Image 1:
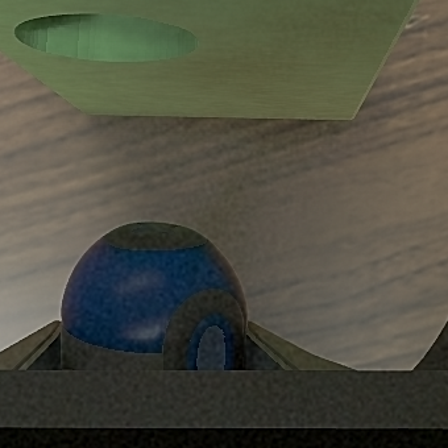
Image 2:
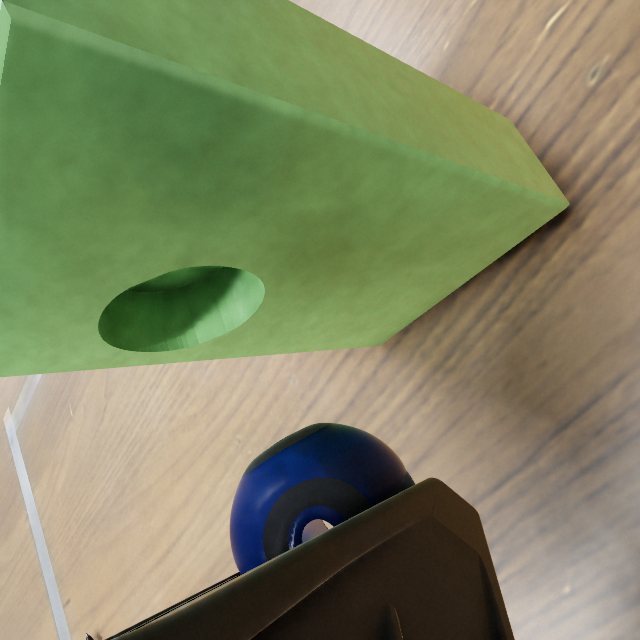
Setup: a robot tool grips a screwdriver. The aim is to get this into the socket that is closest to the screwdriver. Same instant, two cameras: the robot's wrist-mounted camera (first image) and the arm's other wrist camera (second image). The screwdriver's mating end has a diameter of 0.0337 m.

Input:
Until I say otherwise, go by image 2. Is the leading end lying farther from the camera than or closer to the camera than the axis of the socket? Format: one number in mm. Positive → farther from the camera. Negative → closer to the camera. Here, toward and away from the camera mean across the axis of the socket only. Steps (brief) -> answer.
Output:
Image 2: leading end at (281, 439), socket at (186, 313)
Image 1: leading end at (156, 226), socket at (106, 40)
Let g be the gap along the axis, d the offset away from image 2's camera, and s the offset to the right in image 2
s ≈ 10.3 mm
In image 2 it looks 27.1 mm out along the axis: 0.89 g + 0.46 d - 0.02 s = 27.1
In image 1 it looks 11.2 mm across the axis (right is positive): -0.7 d + 0.72 s = 11.2
Solving: g = 33.5 mm, d = -5.4 mm
Answer: -5.4
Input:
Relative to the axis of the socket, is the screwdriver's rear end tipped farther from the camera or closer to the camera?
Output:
Farther
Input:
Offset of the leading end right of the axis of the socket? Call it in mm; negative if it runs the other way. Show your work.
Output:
Leading end at (281, 439), socket at (186, 313)
Gap along the axis ≈ 33.7 mm
Pushed straight in, it lands at (229, 288)
Its miss has a component of 49.0 px right
Scale that way ≈ 4.76 px/mm
Offset = 49.0 / 4.76 = 10.3 mm
Answer: 10.3
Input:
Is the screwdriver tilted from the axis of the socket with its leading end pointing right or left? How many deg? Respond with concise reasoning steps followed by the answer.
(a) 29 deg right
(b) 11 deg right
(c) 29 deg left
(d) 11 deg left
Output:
Leading end at (281, 439)
10 mm back along its center line: (308, 488)
If it were straight, that would be at (299, 492)
The difference has a component of 10.8 px right
At about 5.6 px/mm, that's 10.8 / 5.6 = 1.9 mm
Its rear end leans asin(1.9 / 10) = 11° that way, so its leading end points left
Answer: d
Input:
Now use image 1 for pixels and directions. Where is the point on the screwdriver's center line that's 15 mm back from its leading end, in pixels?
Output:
(154, 311)
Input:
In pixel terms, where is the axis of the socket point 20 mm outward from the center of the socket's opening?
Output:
(100, 145)
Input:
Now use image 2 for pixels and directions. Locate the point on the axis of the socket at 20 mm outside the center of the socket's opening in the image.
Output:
(211, 398)
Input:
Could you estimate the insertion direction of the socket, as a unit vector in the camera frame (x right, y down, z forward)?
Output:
[-0.35, -0.86, 0.37]
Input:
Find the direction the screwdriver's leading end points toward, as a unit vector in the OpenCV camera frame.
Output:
[-0.51, -0.84, 0.18]
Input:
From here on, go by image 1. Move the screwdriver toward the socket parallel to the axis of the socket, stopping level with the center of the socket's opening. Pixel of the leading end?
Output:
(163, 47)
